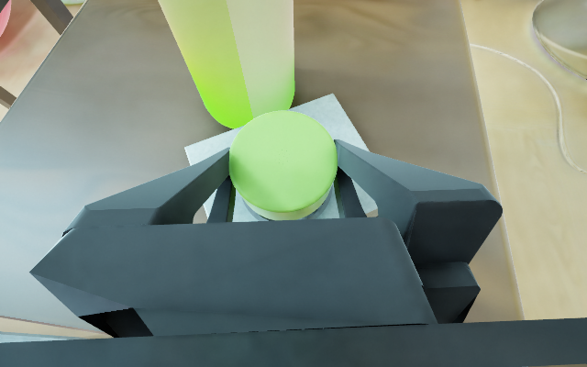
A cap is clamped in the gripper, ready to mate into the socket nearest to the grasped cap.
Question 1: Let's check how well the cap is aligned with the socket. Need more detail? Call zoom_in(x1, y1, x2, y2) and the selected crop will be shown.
zoom_in(200, 120, 370, 290)
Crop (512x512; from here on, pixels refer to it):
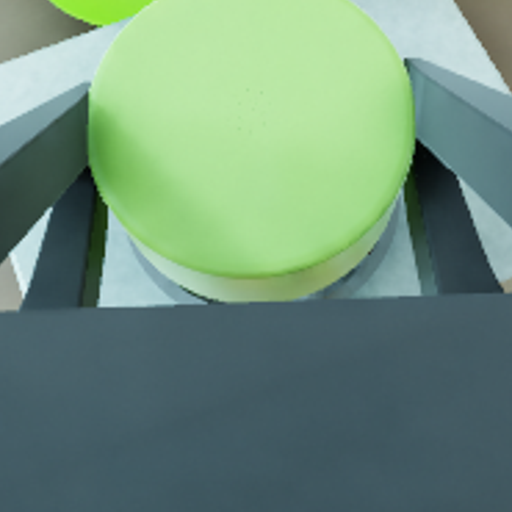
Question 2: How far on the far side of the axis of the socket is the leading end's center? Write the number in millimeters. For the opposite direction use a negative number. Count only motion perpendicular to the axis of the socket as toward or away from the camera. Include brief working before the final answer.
Leading end at (256, 164), socket at (261, 190)
Gap along the axis ≈ 22.4 mm
Pushed straight in, it lands at (260, 212)
Its miss has a component of 21.9 px nearer to the camera
Scale that way ≈ 4.75 px/mm
Offset = 21.9 / 4.75 = 4.6 mm
Final answer: -4.6
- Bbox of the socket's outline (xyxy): [135, 81, 386, 312]
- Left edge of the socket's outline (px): (135, 200)
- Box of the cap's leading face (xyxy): [113, 37, 398, 305]
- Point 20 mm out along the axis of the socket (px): (257, 145)
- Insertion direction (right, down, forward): [0.01, 0.39, 0.92]
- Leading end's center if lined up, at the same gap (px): (257, 139)
